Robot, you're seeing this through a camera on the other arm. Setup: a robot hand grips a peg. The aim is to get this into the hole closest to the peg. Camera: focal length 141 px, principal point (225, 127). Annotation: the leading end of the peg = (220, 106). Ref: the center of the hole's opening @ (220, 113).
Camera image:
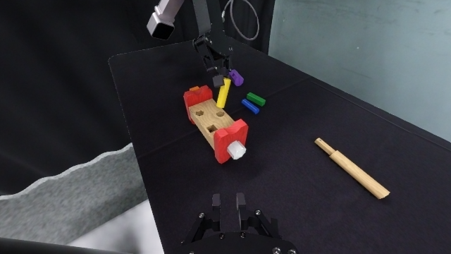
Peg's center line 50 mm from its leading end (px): (226, 81)
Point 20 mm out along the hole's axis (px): (220, 106)
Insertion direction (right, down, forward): [-0.01, 0.67, 0.75]
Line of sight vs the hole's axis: 47 deg
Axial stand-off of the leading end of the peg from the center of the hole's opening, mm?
Unclear at this size: roughly 6 to 36 mm. A closer look would help.
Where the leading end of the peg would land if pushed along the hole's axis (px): (220, 112)
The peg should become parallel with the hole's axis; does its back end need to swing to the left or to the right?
Left
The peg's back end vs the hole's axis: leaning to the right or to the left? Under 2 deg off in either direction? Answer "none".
Right
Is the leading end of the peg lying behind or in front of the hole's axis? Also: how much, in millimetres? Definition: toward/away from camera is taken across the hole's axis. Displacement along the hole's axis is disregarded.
Unclear from this view: probably between 1.0 mm behind and 14.0 mm behind. I'd look again from closer, or from another side.
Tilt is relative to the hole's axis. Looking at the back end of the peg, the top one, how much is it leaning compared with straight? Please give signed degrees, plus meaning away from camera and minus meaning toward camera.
+21°
